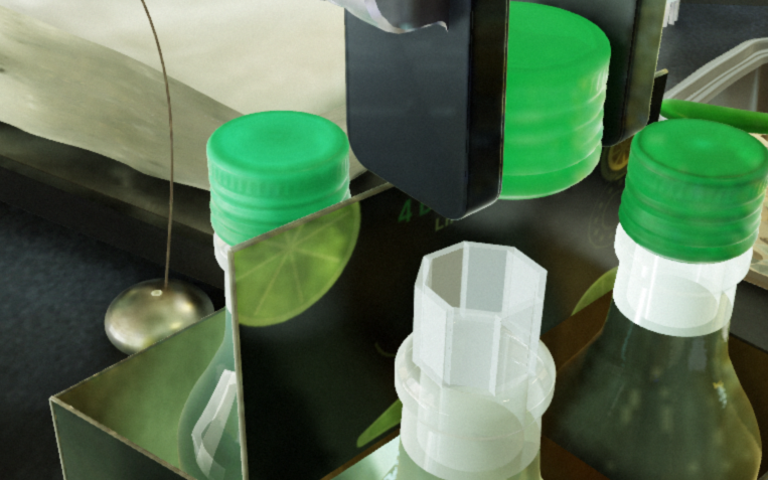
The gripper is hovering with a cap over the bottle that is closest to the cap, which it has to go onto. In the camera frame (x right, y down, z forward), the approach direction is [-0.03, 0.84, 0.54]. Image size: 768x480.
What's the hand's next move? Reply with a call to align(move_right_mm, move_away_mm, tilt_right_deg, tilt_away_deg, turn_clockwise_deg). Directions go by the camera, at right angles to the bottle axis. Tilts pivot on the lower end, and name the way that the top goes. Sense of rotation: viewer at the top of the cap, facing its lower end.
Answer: align(-2.0, 0.8, 1, 1, 0)
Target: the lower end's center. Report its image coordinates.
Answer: (505, 156)
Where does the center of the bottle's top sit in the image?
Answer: (481, 277)
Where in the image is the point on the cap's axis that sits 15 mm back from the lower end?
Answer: (512, 54)
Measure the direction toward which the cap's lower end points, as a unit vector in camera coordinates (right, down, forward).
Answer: [-0.02, 0.83, 0.56]
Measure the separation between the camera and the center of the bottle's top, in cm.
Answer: 15.6 cm
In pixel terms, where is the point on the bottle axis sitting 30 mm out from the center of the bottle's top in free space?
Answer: (495, 92)
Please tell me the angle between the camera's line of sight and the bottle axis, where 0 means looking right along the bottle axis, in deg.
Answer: 55.2 deg
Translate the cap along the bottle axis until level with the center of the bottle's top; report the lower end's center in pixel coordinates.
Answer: (495, 281)
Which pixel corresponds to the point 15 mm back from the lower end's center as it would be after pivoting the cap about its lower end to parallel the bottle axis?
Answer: (513, 53)
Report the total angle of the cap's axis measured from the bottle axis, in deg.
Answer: 1.5 deg
